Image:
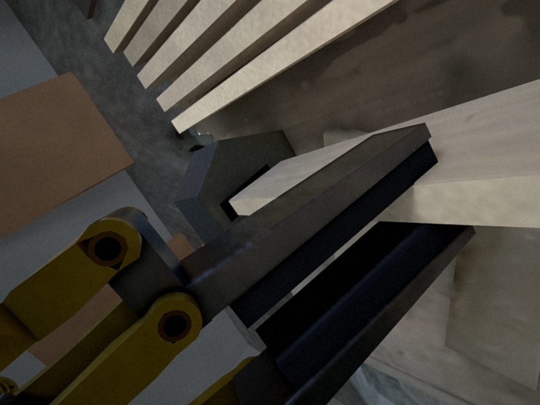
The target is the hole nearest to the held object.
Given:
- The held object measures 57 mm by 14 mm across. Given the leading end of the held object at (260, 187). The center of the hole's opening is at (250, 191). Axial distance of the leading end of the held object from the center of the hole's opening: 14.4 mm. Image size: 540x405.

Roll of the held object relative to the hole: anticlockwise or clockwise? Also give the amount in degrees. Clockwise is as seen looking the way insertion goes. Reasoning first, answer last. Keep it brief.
Across its leading end, its midline runs from (255, 179) to (265, 194)
Matched to the hole, that would run from (255, 180) to (265, 194)
So it's rolled about 1° clockwise
So: Clockwise, 1°
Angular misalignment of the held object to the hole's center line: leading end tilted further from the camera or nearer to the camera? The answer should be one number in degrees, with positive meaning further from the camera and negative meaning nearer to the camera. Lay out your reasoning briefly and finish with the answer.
Leading end at (260, 187)
50 mm back along its center line: (292, 181)
If it were straight, that would be at (305, 178)
The difference has a component of 12.2 px nearer to the camera
At about 1.08 px/mm, that's 12.2 / 1.08 = 11.3 mm
Its back end leans asin(11.3 / 50) = 13° that way, so its leading end points further from the camera
So: 13
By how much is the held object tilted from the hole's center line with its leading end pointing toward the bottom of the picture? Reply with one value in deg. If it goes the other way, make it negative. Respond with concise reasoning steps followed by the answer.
Leading end at (260, 187)
50 mm back along its center line: (292, 181)
If it were straight, that would be at (305, 178)
The difference has a component of 1.1 px toward the bottom of the picture
At about 1.52 px/mm, that's 1.1 / 1.52 = 0.7 mm
Its back end leans asin(0.7 / 50) = 1° that way, so its leading end points toward the top of the picture
So: -1
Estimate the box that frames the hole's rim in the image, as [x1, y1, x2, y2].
[219, 163, 277, 222]
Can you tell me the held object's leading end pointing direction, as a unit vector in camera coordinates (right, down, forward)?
[-0.44, 0.02, 0.90]
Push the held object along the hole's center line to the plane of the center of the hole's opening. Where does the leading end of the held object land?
(250, 189)
